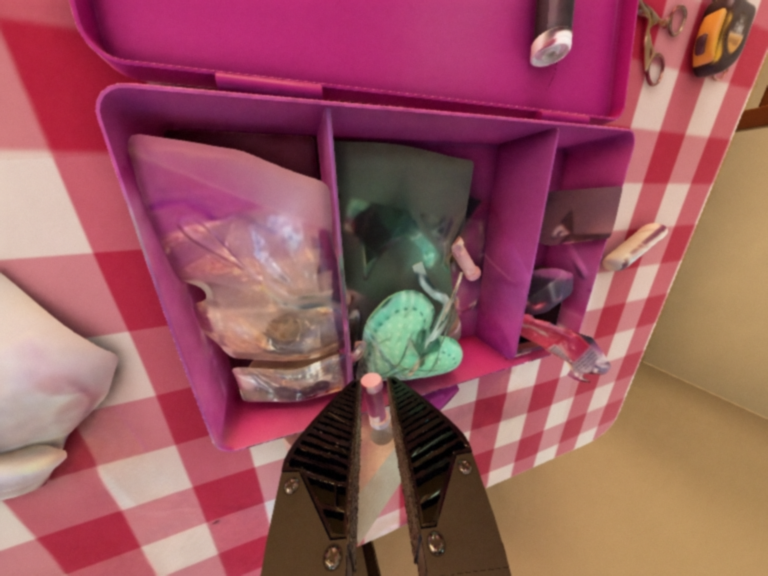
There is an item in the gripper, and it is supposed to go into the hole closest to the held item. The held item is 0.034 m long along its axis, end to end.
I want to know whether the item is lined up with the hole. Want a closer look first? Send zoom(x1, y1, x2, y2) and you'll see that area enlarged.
zoom(300, 370, 430, 500)
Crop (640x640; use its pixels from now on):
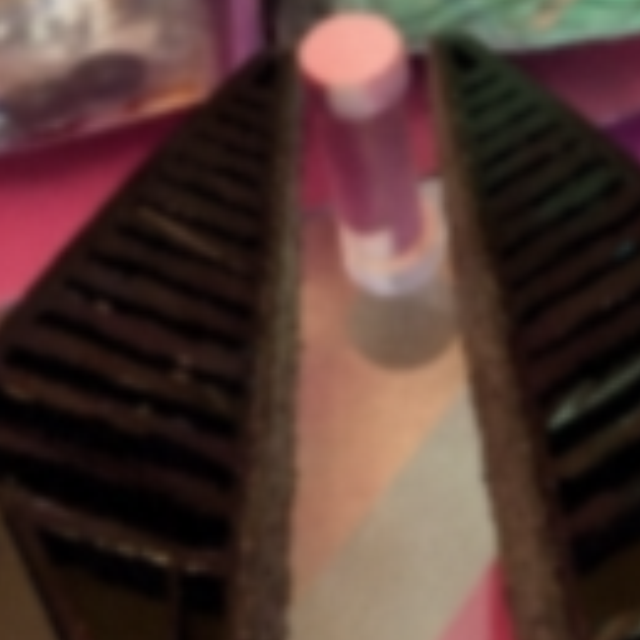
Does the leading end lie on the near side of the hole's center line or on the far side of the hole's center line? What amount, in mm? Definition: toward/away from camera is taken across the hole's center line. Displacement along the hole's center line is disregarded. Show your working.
Leading end at (394, 255), hole at (404, 316)
Gap along the axis ≈ 16.4 mm
Pushed straight in, it lands at (408, 346)
Its miss has a component of 30.3 px to the near side
Scale that way ≈ 7.04 px/mm
Offset = 30.3 / 7.04 = 4.3 mm
Answer: near side, 4.3 mm
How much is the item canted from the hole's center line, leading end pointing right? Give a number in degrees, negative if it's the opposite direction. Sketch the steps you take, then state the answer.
Leading end at (394, 255)
30 mm back along its center line: (367, 66)
If it were straight, that would be at (364, 69)
The difference has a component of 2.6 px right
At about 8.67 px/mm, that's 2.6 / 8.67 = 0.3 mm
Its tail end leans asin(0.3 / 30) = 1° that way, so its leading end points left
Answer: -1
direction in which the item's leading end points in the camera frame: [0.10, 0.93, 0.36]
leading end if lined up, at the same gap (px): (390, 226)
